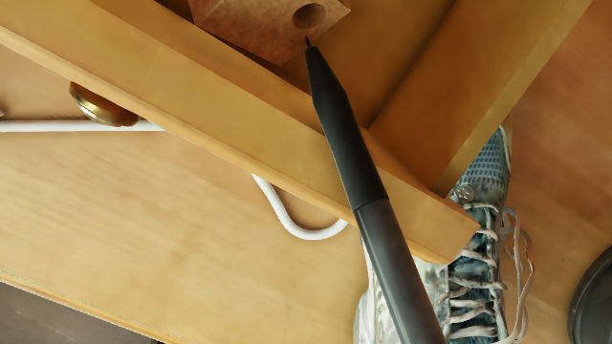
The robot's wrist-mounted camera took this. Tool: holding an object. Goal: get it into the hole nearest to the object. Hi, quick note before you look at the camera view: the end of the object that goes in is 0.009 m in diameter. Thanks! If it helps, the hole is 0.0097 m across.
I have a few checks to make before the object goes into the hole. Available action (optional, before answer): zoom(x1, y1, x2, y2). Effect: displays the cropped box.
zoom(220, 0, 400, 180)
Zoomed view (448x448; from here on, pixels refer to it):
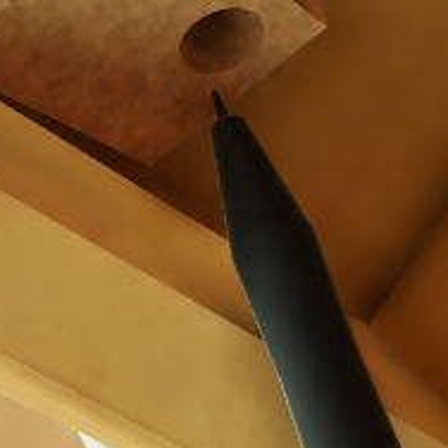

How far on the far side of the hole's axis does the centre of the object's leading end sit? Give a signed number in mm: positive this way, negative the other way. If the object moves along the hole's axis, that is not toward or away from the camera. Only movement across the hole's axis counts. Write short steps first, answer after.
Leading end at (213, 90), hole at (221, 41)
Gap along the axis ≈ 3.8 mm
Pushed straight in, it lands at (202, 64)
Its miss has a component of 13.4 px away from the camera
Scale that way ≈ 5.96 px/mm
Offset = 13.4 / 5.96 = 2.2 mm
Final answer: +2.2

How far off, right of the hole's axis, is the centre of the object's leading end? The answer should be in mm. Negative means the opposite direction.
-2.8

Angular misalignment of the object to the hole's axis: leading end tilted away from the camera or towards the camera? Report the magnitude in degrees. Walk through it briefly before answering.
Leading end at (213, 90)
30 mm back along its center line: (307, 324)
If it were straight, that would be at (304, 324)
The difference has a component of 1.0 px away from the camera
At about 4.45 px/mm, that's 1.0 / 4.45 = 0.2 mm
Its back end leans asin(0.2 / 30) = 0° that way
Final answer: 0°

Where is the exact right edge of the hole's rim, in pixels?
(264, 23)

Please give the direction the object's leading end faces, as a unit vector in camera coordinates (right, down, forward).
[-0.31, -0.87, 0.38]

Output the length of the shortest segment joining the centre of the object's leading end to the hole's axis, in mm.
3.6
